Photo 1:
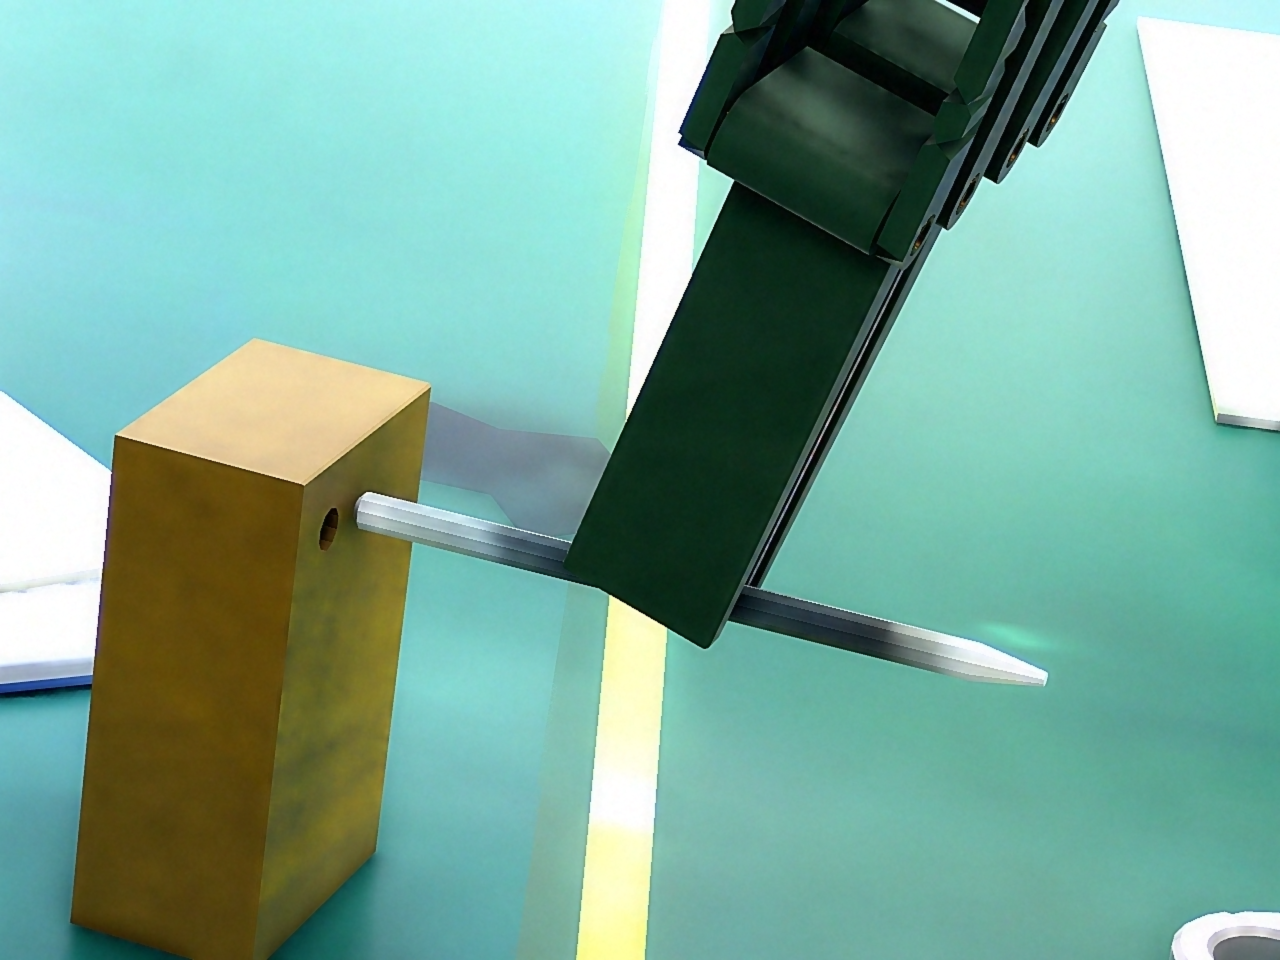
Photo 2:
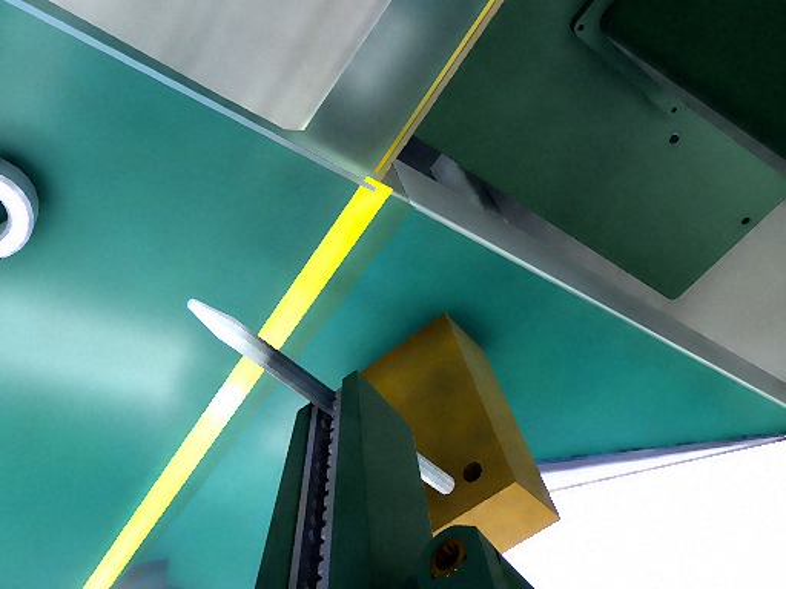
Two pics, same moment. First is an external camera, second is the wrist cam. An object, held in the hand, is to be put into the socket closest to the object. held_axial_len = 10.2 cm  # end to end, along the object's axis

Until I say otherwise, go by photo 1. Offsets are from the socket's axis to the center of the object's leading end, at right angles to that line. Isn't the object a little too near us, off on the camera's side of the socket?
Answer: No
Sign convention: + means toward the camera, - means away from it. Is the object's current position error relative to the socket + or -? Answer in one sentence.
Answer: The error is -.
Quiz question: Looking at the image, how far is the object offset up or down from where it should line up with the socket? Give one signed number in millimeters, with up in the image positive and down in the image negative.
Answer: +4 mm
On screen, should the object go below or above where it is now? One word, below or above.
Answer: below
